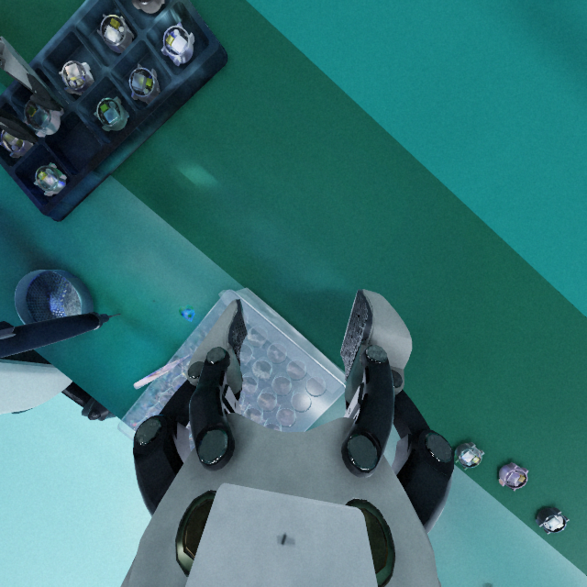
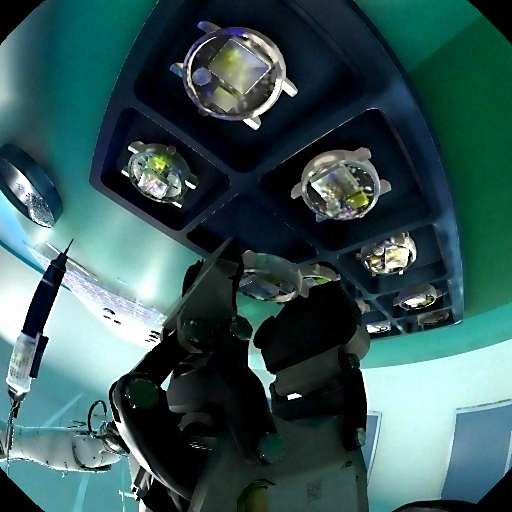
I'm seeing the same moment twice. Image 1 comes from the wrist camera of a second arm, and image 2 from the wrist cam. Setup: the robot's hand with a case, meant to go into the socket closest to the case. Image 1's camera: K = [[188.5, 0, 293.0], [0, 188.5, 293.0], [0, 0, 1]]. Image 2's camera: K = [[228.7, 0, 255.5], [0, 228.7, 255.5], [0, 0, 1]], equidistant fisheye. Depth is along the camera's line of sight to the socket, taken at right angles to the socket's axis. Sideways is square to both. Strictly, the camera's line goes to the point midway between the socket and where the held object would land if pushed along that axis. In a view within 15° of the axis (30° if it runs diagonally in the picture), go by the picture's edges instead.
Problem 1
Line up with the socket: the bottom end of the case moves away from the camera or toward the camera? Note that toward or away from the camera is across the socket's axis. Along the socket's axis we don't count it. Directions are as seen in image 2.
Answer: Away
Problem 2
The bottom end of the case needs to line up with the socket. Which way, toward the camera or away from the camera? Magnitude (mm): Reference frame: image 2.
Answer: Away, 10.6 mm
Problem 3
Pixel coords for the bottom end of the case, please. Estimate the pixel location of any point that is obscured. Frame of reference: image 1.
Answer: (48, 120)
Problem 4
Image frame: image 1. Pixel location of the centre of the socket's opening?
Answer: (73, 143)
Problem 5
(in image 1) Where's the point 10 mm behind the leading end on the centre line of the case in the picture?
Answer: (37, 113)
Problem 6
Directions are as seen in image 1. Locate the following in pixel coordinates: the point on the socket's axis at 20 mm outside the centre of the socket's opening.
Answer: (55, 133)
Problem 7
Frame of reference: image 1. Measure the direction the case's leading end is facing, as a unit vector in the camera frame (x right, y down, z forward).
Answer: [0.05, -0.12, 0.99]
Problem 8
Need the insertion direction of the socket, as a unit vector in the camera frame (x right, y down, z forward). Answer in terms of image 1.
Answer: [0.04, -0.12, 0.99]
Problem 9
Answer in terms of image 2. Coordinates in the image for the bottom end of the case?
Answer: (267, 271)
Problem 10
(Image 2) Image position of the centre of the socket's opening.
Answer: (249, 245)
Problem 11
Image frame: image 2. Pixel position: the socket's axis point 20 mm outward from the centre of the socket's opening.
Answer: (241, 273)
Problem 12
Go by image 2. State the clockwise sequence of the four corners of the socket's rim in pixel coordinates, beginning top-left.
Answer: (184, 236), (244, 189), (321, 255), (252, 278)
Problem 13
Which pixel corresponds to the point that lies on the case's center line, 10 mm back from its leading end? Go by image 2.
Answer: (263, 288)
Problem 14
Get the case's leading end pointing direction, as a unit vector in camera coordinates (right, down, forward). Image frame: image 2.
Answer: [0.20, -0.82, 0.53]
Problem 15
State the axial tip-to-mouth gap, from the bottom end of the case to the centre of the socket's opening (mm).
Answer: 20.5 mm
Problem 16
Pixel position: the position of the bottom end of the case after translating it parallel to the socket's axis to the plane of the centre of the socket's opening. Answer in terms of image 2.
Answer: (273, 240)
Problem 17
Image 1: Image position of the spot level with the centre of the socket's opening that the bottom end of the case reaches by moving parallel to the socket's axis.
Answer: (67, 131)
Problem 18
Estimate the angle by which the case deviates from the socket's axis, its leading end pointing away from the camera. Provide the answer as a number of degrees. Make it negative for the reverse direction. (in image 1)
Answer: 0
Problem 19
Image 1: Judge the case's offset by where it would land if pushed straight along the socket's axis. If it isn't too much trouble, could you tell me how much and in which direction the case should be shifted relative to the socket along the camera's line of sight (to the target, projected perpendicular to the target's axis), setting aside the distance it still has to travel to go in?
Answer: 13.4 mm toward the camera
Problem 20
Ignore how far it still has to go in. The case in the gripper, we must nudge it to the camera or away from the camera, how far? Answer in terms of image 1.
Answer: To the camera, 13.4 mm.
